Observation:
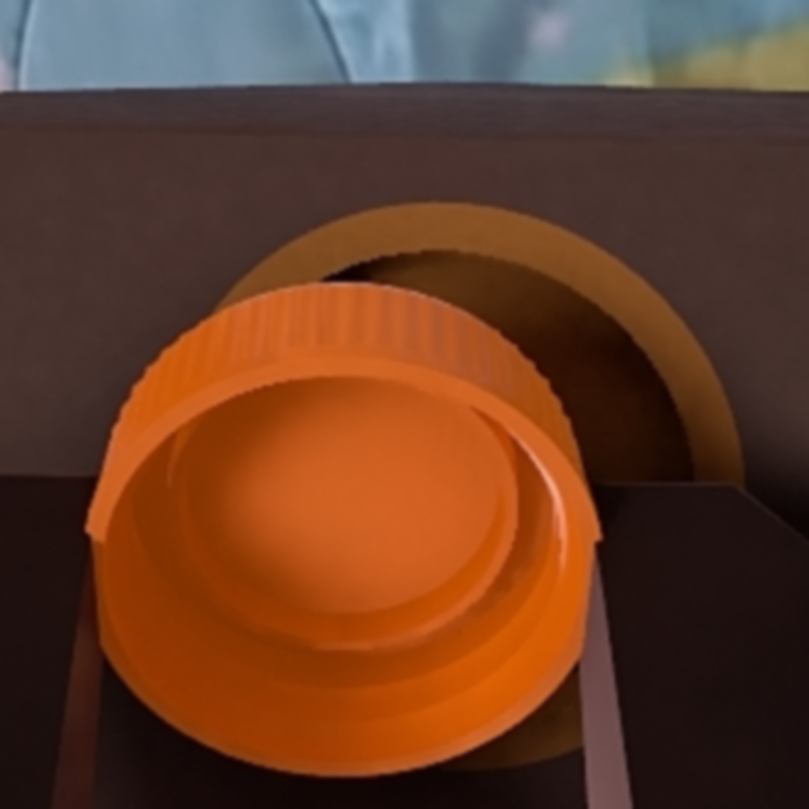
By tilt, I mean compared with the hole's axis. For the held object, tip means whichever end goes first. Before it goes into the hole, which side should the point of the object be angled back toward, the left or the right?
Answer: It should be angled back toward the right.

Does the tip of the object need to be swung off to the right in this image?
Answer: Yes.

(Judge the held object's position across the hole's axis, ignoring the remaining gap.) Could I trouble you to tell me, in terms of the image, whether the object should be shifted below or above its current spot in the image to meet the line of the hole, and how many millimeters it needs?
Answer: Below, 5.4 mm

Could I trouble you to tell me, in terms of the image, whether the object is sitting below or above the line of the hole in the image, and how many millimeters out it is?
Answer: Above, 5.4 mm

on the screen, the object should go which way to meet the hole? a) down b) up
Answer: a

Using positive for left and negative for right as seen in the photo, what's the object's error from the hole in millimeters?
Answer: +4.3 mm

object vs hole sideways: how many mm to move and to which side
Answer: 4.3 mm, right

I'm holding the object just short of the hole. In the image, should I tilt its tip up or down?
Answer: Down

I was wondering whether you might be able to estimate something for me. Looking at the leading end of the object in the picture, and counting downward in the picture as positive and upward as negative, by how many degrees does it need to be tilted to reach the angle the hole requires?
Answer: +17°

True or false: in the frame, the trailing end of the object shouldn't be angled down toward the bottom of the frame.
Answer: True
